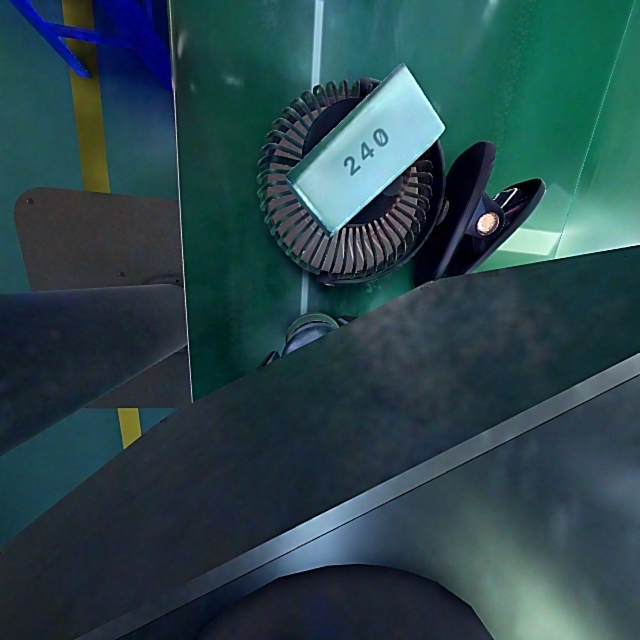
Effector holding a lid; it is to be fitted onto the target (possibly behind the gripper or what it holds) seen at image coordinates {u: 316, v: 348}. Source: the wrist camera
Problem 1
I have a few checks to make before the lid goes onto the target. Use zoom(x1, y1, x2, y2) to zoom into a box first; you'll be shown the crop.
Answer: zoom(230, 270, 360, 400)
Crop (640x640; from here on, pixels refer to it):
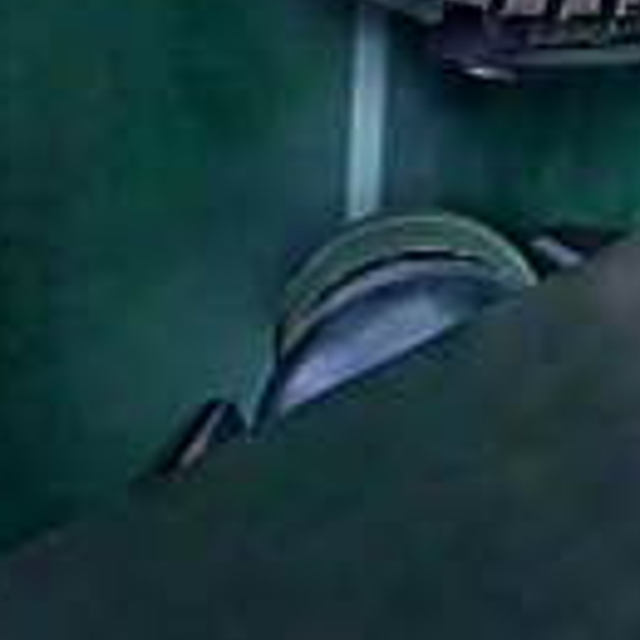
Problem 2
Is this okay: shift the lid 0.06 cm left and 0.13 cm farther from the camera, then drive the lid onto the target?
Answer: Not yet. That move goes the wrong way. Tilt the lid's back end 5.2° farther from the camera, pivoting on its leading end. Shift the lid 0.06 cm left and 0.13 cm closer to the camera. Then guide it straight on.
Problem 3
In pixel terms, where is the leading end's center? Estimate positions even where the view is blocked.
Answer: [435, 427]
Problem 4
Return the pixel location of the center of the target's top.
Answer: [423, 386]
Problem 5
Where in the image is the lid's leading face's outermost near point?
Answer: [400, 262]
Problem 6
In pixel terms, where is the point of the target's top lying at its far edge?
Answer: [452, 517]
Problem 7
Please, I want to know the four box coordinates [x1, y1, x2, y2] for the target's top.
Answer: [275, 243, 568, 520]
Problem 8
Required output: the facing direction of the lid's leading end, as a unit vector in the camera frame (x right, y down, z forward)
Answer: [-0.06, -0.13, 0.99]
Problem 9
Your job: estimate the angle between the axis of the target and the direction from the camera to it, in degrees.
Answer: 21.1
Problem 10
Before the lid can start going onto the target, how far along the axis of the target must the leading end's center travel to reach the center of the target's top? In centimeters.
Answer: Unclear at this size: roughly 1.00 to 3.10 cm. A closer look would help.
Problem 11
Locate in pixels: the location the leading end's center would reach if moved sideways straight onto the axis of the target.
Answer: [431, 421]
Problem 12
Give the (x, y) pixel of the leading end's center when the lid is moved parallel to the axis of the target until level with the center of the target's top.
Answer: [428, 391]
